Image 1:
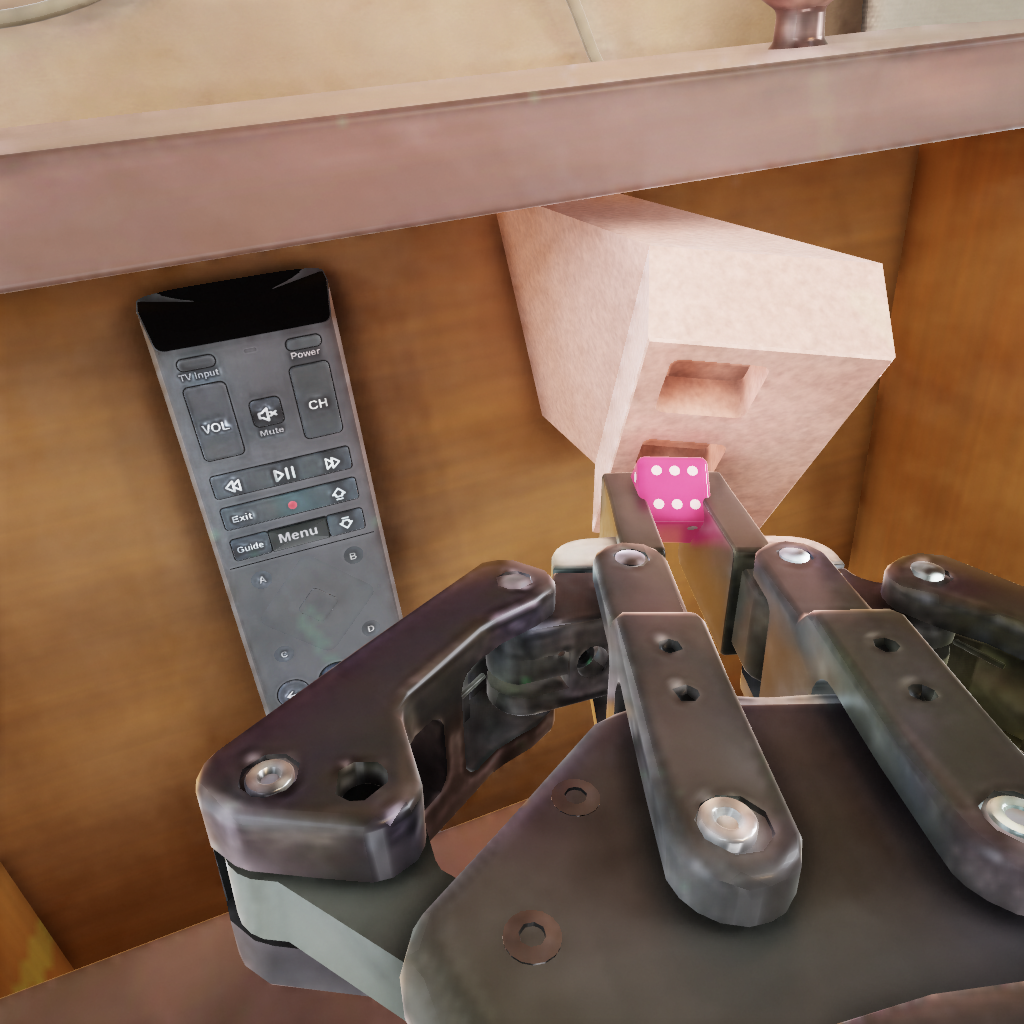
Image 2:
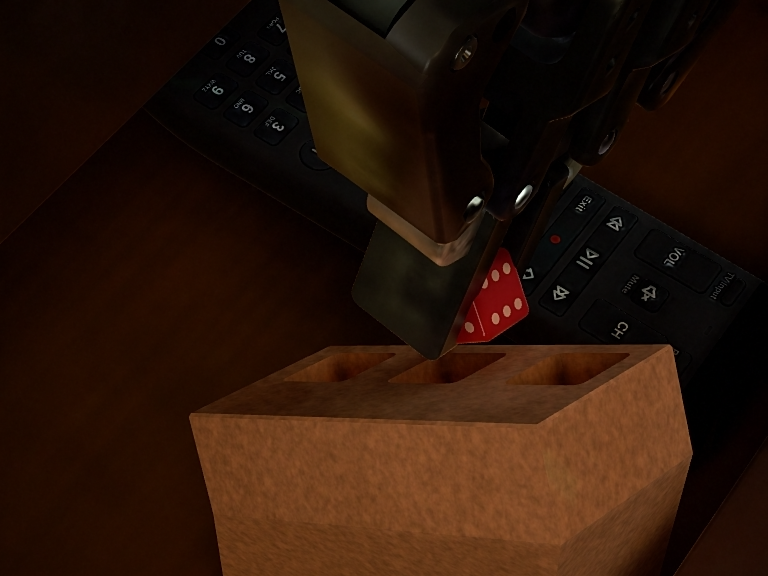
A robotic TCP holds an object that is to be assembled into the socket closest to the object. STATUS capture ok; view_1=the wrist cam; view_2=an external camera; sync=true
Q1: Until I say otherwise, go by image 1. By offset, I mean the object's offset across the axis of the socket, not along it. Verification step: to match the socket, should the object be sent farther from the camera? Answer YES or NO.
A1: YES
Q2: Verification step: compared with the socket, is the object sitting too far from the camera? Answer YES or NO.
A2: NO
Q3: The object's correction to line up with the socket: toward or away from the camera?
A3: Away
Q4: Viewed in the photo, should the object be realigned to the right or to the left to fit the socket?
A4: Right
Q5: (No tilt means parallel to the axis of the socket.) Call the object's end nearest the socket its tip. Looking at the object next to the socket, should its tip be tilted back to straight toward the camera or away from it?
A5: Its tip should be tilted back away from the camera.
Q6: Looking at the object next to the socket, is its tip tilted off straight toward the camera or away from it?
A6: Its tip is tilted off toward the camera.
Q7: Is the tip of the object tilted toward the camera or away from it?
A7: toward
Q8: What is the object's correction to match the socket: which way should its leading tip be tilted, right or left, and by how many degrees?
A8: Right, 4 degrees
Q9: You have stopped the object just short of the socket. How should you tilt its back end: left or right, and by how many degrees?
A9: Left, 4°
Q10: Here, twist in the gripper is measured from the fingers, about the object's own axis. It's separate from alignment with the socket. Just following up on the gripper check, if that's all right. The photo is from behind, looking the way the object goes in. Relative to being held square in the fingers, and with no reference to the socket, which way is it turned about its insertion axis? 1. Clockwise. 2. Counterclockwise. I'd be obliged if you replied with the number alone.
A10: 1
